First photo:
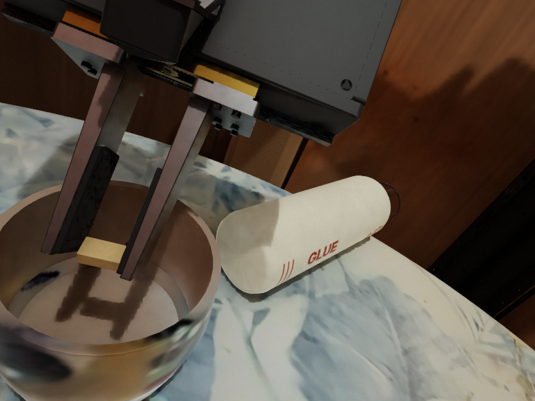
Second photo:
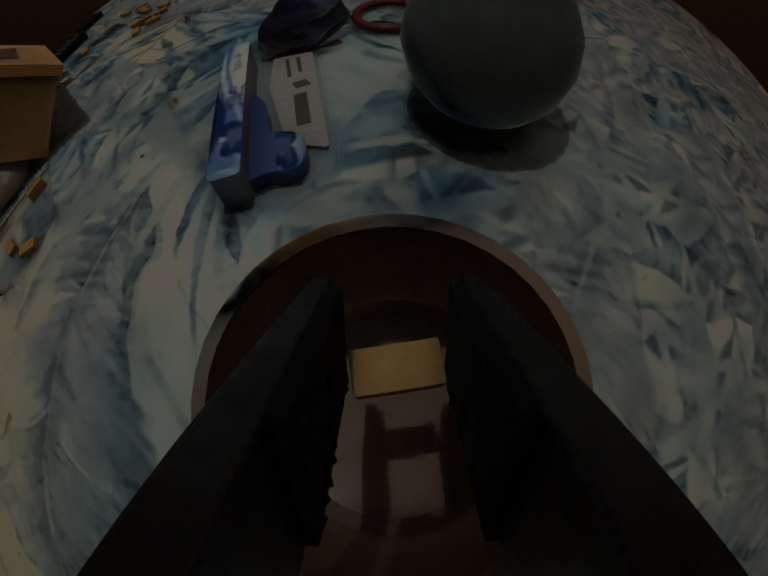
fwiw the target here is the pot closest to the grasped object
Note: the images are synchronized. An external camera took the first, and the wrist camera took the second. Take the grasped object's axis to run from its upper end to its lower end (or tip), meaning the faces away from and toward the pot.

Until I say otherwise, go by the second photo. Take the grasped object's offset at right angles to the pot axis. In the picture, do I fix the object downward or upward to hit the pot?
Fix it downward in the picture.

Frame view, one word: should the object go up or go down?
down

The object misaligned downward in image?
No

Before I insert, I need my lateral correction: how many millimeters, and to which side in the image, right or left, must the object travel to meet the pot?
1 mm, left

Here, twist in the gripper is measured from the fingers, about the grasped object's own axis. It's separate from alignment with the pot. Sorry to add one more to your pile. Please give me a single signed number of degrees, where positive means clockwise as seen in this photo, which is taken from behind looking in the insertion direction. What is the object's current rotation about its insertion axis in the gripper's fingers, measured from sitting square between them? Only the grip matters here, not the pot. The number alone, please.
-8
